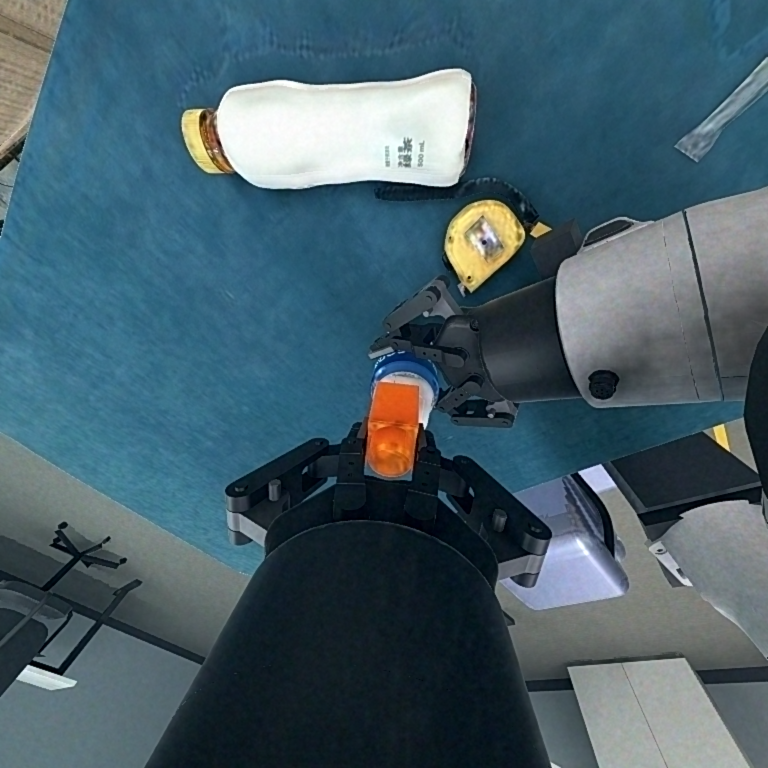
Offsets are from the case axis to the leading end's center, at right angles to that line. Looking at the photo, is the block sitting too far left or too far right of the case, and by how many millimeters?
Too far left, 6 mm
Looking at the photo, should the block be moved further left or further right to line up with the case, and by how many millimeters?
Further right, 6 mm
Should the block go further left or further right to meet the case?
right
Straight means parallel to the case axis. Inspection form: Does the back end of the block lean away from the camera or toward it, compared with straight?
The back end leans 4° away from the camera.
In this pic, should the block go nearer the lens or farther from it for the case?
Farther
